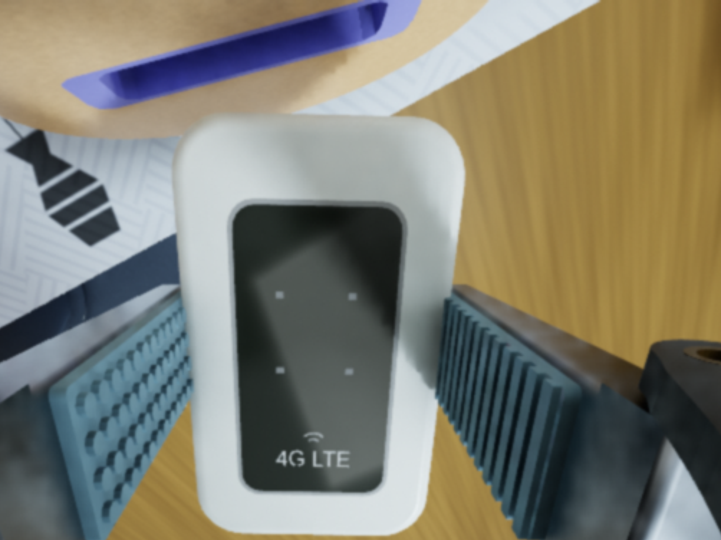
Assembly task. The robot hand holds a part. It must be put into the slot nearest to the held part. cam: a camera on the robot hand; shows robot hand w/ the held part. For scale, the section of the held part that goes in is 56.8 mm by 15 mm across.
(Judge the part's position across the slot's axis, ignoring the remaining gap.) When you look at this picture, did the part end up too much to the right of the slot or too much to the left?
right

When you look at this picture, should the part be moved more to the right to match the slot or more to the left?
left

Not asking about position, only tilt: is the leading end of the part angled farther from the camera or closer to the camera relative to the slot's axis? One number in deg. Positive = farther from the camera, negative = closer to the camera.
-1.9

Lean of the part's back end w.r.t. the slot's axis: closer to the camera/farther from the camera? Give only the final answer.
Farther

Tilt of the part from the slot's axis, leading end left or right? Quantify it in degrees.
13.9° right

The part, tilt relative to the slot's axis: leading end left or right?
Right

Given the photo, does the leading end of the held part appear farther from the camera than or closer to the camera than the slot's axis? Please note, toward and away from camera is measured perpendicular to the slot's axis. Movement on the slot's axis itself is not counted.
Closer

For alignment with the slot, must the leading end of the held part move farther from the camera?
Yes

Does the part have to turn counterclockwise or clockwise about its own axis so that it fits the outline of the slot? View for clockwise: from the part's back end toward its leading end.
Clockwise
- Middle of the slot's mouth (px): (245, 55)
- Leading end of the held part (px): (319, 119)
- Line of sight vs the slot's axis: 71.5°
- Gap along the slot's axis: 17.5 mm
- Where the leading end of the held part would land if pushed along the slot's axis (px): (298, 11)
